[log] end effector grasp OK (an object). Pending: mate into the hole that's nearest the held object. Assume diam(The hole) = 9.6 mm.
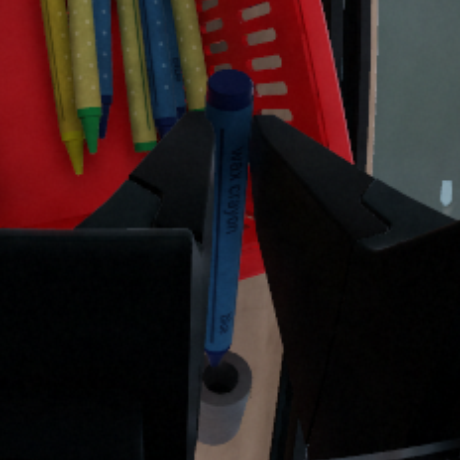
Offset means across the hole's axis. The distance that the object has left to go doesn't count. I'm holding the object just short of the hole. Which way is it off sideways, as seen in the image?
Left.
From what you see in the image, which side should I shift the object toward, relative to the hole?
The right
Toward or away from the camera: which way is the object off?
Away from the camera
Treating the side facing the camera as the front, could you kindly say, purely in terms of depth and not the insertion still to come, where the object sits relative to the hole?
Behind it
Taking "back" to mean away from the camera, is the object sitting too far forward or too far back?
too far back
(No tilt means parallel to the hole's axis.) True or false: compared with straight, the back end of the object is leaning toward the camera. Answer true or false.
false
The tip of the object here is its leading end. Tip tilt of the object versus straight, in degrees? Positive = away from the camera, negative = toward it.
-6°
